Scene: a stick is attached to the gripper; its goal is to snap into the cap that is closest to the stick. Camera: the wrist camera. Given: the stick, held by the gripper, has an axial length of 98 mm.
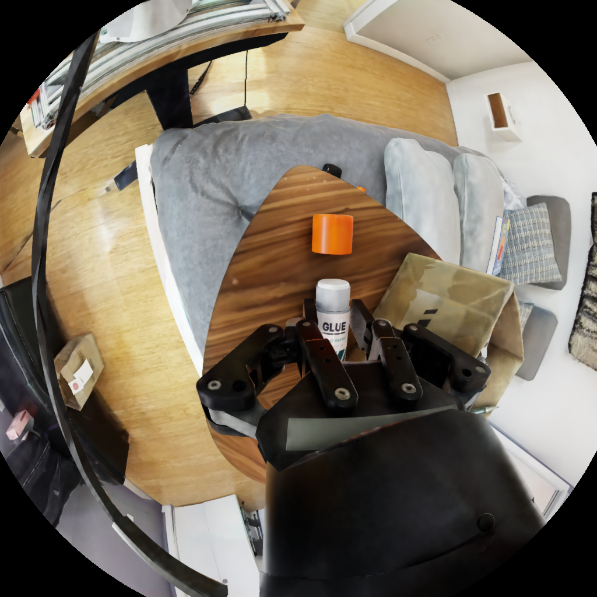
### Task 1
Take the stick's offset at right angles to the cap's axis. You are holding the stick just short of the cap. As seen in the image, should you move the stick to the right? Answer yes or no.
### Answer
No
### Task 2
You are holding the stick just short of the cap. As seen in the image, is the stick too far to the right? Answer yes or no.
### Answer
Yes
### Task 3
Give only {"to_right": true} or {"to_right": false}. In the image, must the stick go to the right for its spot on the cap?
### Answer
{"to_right": false}
